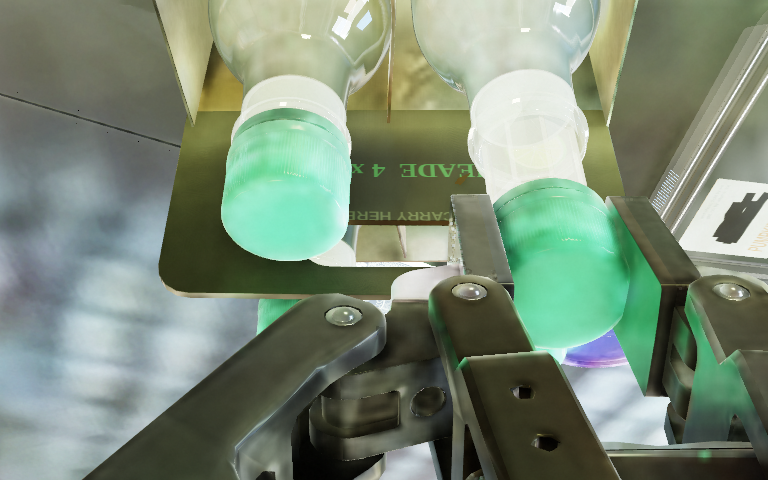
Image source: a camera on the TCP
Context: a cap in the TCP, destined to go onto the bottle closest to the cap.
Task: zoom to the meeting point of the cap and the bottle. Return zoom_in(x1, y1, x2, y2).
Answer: zoom_in(370, 120, 670, 420)
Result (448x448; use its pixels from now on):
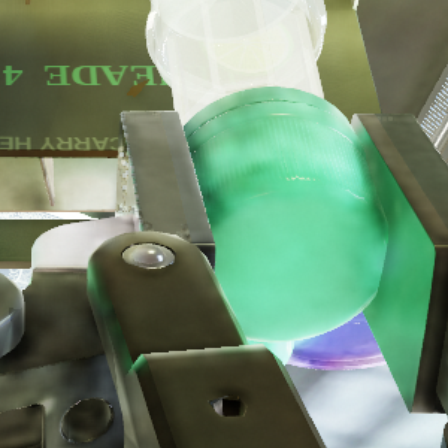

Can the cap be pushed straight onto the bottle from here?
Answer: No. Tilt the cap's back end 2° left and 12° away from the camera, pivoting on its leading end. Then slide it straight on.

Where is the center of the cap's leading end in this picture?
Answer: (261, 166)

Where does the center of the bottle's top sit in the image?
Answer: (252, 130)

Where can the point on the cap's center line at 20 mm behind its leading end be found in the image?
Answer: (285, 265)

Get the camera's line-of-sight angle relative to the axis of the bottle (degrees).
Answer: 48°

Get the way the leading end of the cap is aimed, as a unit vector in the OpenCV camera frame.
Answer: [0.01, -0.60, 0.80]

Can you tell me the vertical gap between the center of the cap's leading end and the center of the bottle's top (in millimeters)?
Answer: 6.9 mm

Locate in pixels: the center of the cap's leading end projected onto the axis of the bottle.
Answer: (259, 168)

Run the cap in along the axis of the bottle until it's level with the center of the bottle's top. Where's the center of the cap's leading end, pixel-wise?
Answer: (254, 128)

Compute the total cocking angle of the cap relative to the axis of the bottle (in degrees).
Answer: 13°
